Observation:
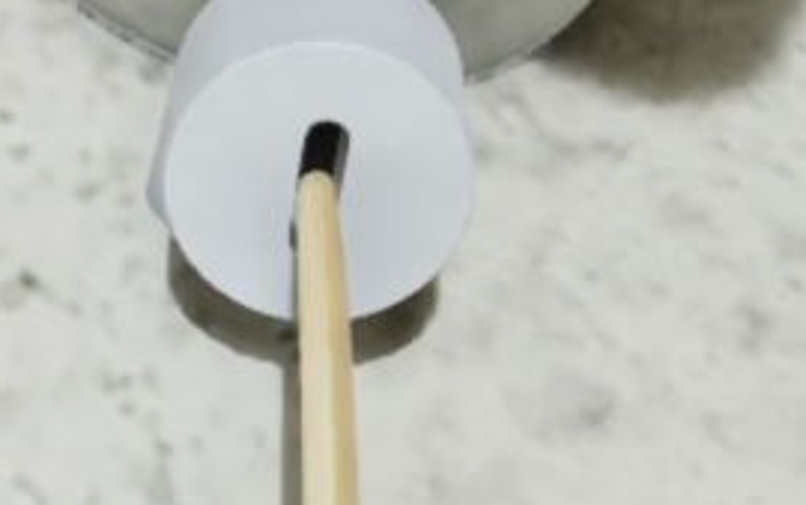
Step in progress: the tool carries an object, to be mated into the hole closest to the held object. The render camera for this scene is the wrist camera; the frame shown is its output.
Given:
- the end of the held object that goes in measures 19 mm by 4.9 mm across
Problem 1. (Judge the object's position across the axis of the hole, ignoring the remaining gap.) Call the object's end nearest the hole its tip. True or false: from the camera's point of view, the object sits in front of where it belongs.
False
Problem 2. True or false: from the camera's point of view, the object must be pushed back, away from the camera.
False
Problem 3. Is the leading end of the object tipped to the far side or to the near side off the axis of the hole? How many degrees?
0.3° to the near side
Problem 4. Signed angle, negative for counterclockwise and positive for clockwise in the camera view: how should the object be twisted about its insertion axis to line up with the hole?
16.4°
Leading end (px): (322,218)
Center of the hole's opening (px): (318,189)
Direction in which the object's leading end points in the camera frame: [0.02, -0.58, 0.82]
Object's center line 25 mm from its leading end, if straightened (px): (322,320)
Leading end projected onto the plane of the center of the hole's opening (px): (322,207)
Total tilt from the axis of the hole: 0.4°
